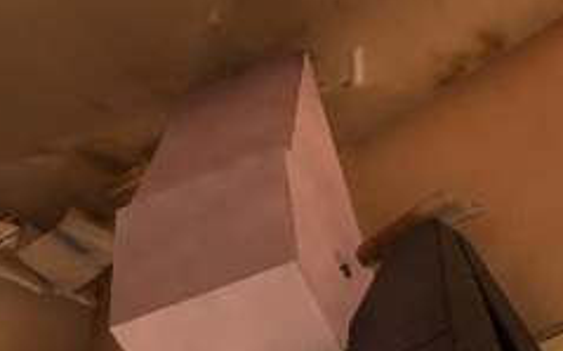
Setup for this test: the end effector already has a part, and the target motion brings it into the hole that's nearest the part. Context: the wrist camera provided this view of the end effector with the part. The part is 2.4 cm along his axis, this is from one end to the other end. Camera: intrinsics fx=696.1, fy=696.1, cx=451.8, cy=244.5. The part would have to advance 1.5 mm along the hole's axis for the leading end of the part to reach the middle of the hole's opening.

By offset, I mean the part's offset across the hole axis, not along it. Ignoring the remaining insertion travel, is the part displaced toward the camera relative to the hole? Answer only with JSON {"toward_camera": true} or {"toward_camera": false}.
{"toward_camera": false}
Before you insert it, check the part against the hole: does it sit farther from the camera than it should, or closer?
Farther
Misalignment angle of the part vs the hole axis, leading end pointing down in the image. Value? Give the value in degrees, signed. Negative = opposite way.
6
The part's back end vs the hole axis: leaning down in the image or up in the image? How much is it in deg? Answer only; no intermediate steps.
6 degrees up
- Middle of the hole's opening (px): [341, 263]
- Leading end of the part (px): [359, 258]
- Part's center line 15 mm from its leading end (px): [432, 222]
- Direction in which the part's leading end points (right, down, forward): [-0.87, 0.43, 0.23]
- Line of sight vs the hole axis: 76 degrees
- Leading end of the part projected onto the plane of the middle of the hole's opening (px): [351, 261]
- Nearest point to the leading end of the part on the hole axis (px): [349, 260]
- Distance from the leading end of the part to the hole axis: 7.1 mm
